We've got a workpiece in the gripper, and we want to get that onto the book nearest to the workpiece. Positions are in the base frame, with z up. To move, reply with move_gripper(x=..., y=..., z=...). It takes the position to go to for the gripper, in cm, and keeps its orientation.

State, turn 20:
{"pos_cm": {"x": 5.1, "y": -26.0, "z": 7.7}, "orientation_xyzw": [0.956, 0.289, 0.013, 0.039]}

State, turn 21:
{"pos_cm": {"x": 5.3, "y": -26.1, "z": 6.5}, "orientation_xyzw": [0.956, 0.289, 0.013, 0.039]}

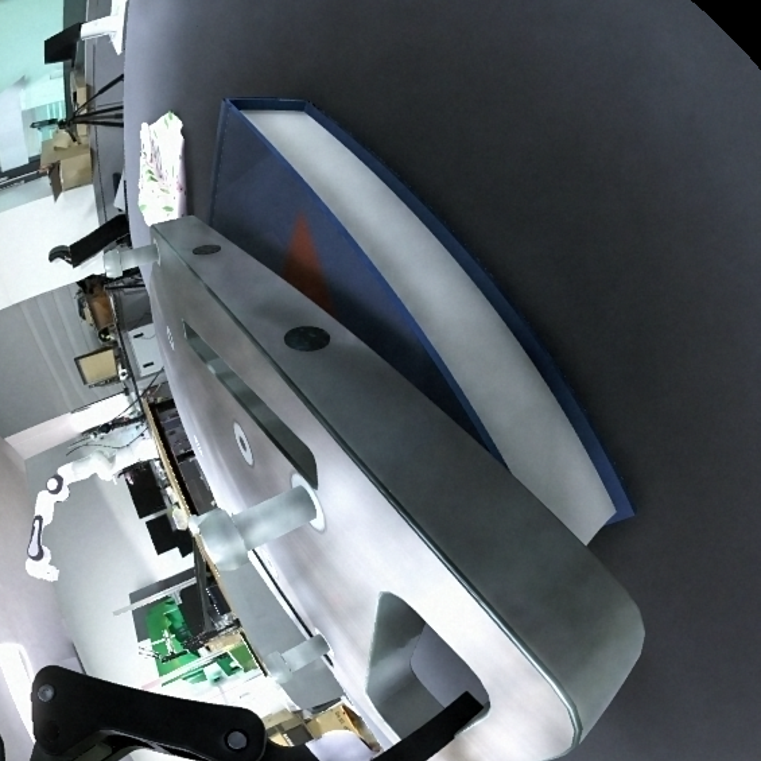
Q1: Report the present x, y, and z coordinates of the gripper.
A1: {"x": 5.3, "y": -26.1, "z": 6.5}
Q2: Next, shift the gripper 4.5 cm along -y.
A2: move_gripper(x=5.3, y=-30.6, z=6.5)
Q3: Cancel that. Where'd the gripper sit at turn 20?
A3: {"x": 5.1, "y": -26.0, "z": 7.7}
